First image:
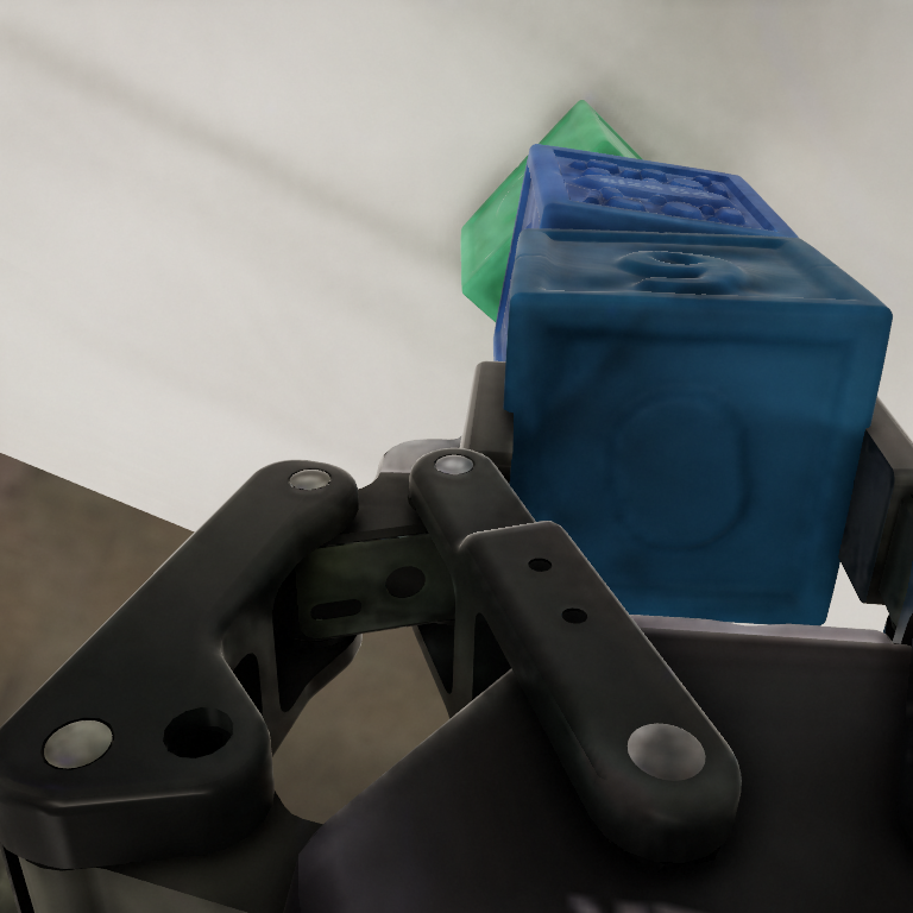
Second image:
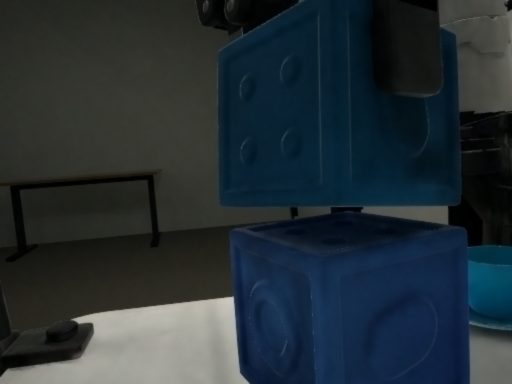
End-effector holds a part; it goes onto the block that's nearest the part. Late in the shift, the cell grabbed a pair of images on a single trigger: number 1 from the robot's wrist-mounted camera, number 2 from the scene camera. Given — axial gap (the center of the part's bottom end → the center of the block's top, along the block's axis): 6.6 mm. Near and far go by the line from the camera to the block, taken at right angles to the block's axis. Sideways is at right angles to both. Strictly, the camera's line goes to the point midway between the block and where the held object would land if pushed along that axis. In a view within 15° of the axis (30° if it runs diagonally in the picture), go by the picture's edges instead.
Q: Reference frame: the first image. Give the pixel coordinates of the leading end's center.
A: (645, 363)
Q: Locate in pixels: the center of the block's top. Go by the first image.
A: (644, 348)
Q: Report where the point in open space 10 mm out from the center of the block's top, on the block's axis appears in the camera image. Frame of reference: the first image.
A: (652, 368)
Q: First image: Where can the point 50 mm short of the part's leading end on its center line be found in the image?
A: (677, 463)
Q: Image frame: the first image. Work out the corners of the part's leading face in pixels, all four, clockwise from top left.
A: (518, 225), (804, 236), (761, 490), (506, 476)
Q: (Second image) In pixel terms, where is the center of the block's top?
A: (338, 227)
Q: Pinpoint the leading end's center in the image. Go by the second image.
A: (334, 207)
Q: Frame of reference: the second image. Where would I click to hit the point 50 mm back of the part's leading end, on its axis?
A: (332, 52)
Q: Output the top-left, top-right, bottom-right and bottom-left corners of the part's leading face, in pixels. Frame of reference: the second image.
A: (216, 208), (332, 206), (463, 206), (337, 207)
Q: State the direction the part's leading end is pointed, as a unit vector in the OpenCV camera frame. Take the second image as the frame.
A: [0.01, 1.00, -0.03]
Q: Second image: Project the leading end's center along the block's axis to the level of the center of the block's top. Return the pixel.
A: (335, 227)
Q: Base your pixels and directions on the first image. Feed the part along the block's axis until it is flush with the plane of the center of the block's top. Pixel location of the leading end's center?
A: (640, 350)
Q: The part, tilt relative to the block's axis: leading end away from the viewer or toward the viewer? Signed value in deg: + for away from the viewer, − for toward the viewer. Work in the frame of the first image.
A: +8
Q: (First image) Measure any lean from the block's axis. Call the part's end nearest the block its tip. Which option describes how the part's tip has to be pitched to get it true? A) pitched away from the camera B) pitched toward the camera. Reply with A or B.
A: B
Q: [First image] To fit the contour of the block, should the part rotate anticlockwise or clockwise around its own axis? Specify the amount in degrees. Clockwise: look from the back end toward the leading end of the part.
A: Clockwise, 8 deg
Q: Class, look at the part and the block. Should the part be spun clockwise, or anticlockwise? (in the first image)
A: clockwise
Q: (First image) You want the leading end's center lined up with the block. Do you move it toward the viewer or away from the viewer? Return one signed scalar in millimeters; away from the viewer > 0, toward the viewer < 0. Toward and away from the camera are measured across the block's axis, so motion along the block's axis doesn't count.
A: -0.2
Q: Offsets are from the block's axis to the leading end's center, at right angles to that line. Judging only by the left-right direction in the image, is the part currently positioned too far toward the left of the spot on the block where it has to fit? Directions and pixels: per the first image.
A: Yes
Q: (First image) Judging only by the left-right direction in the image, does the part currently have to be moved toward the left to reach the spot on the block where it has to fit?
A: No
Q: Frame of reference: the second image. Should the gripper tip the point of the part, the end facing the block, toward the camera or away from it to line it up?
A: Away from it
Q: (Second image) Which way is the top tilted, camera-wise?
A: Away from the camera.
